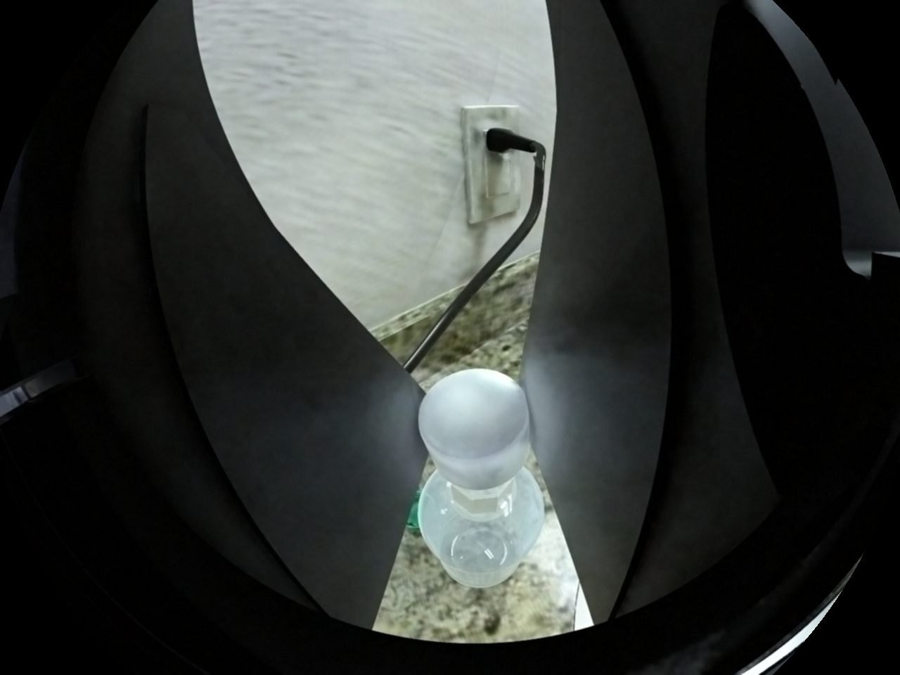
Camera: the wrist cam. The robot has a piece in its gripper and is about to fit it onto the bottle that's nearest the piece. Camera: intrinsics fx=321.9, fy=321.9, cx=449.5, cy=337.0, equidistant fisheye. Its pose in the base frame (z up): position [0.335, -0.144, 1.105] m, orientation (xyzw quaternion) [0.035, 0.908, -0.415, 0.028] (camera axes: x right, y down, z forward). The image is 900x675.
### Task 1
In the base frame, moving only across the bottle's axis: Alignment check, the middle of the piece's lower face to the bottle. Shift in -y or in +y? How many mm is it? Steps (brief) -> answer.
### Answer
Move right ≈ 0.2 mm, along [-1.00, 0.09, 0.00]
Move away from the camera ≈ 1.6 mm, along [-0.09, -1.00, 0.00]
y: 0.2 × 0.09 + 1.6 × -1.0 = -1.6 mm
=> -y, 1.6 mm

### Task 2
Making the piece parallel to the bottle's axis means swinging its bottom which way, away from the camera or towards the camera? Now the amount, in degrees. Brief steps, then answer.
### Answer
If it were straight, the piece would be seen about 30° from end-on
It's seen about 30° from end-on
Its rear end leans 30 - 30 = 0°
=> 0°

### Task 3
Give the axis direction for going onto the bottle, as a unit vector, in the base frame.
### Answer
[0.00, 0.00, -1.00]

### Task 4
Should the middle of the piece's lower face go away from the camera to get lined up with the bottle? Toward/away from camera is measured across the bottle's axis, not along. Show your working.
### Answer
Bottom at (480, 445), bottle at (481, 469)
Gap along the axis ≈ 20.6 mm
Pushed straight on, it lands at (480, 473)
Its miss has a component of 4.0 px towards the camera
Scale that way ≈ 2.55 px/mm
Offset = 4.0 / 2.55 = 1.6 mm
=> Yes

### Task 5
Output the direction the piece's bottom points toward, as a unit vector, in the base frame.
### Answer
[-0.11, 0.00, -0.99]
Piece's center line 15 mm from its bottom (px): (473, 417)
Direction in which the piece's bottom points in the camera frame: [0.19, 0.74, 0.65]
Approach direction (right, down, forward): [0.08, 0.75, 0.65]
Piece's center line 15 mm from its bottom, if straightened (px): (479, 416)
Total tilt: 6°
